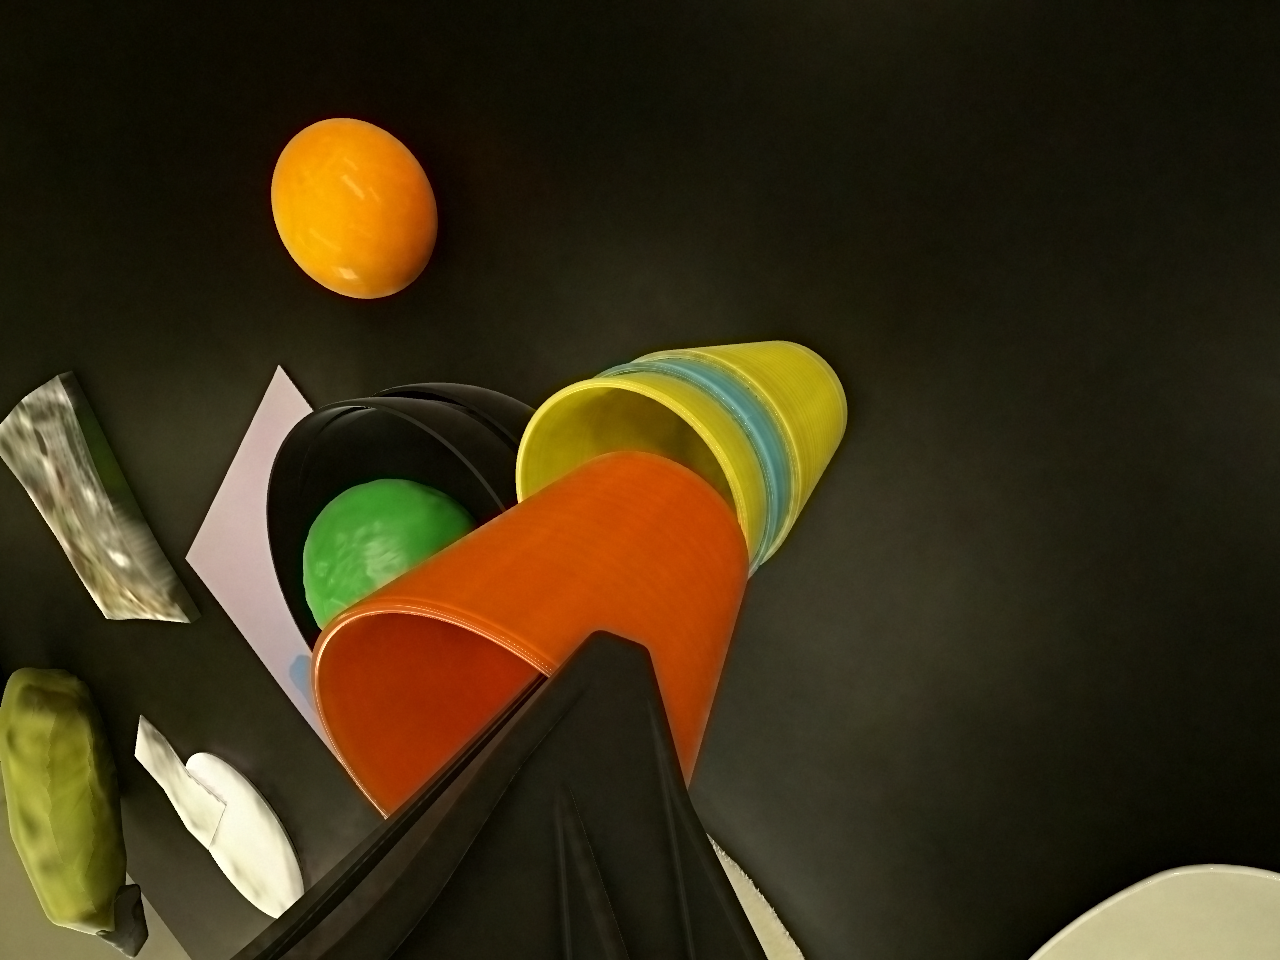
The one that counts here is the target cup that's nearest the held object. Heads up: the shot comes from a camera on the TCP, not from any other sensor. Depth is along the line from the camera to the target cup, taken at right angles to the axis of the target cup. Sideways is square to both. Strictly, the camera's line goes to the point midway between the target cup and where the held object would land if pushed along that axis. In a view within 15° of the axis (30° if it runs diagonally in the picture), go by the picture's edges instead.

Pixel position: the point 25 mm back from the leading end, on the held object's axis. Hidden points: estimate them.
(610, 595)
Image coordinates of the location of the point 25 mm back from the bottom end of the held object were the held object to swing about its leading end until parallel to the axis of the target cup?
(599, 579)
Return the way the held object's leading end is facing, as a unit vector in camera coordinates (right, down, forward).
[0.42, -0.47, 0.78]
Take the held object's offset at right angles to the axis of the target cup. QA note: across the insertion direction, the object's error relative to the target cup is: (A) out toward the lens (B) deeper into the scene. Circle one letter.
A
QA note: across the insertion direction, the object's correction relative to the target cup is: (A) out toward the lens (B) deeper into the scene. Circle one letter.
B
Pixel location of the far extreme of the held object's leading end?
(591, 580)
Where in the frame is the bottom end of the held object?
(652, 540)
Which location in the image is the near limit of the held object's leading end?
(723, 493)
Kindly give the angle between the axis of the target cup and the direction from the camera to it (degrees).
40 deg
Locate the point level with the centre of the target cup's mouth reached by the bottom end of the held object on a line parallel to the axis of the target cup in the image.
(673, 524)
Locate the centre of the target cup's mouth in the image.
(621, 512)
